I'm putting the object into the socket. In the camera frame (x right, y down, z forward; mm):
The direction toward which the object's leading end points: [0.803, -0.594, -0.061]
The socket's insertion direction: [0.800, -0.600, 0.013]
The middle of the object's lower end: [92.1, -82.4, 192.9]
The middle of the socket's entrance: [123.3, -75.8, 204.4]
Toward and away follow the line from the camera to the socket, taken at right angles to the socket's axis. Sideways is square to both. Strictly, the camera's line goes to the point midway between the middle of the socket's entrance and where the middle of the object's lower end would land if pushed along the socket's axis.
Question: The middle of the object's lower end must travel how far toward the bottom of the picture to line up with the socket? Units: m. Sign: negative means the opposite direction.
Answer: +0.0239
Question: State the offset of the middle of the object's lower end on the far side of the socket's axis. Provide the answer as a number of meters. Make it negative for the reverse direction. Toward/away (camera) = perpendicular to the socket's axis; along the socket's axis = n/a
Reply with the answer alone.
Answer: -0.0114
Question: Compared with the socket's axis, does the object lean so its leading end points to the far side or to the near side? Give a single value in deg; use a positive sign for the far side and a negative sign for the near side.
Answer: -4
